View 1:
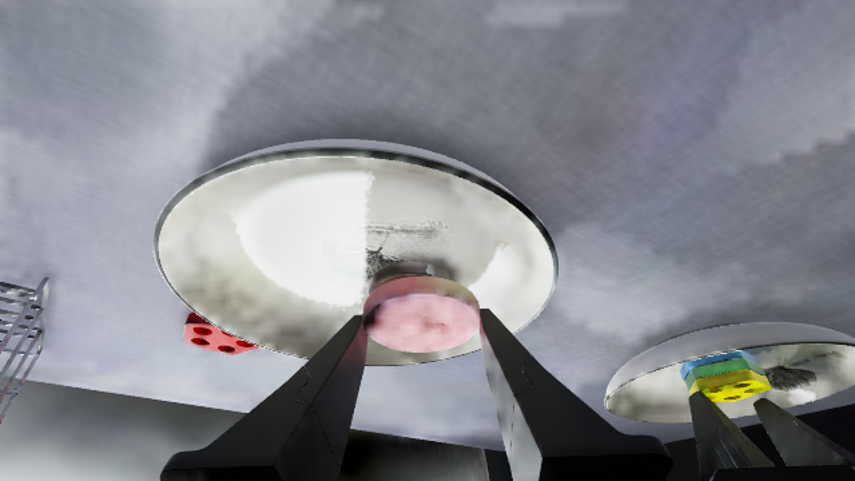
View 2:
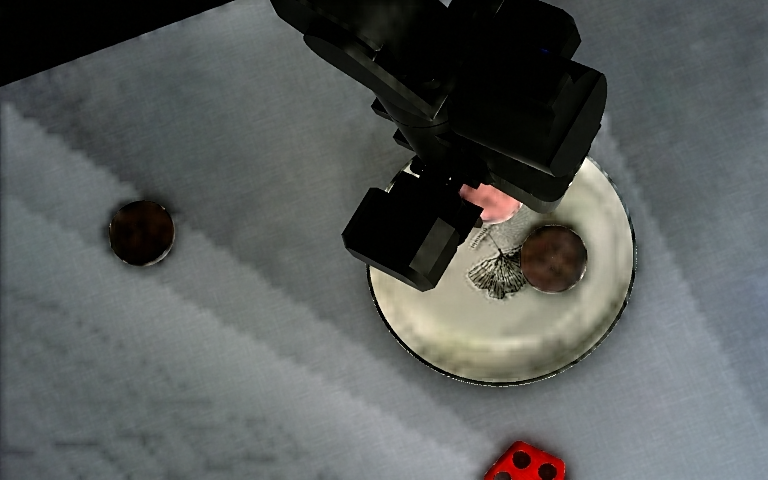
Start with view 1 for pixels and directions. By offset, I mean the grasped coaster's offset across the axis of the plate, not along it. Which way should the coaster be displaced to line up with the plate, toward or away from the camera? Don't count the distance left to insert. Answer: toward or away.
away

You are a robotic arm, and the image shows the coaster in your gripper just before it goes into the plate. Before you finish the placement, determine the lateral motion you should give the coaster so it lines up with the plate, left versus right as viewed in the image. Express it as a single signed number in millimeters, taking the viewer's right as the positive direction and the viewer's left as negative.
-24.4 mm

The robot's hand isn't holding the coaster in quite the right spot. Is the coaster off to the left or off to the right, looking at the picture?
It's off to the right.

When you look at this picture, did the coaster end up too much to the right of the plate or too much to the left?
right

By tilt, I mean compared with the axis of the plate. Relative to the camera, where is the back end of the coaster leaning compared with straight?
Toward the camera
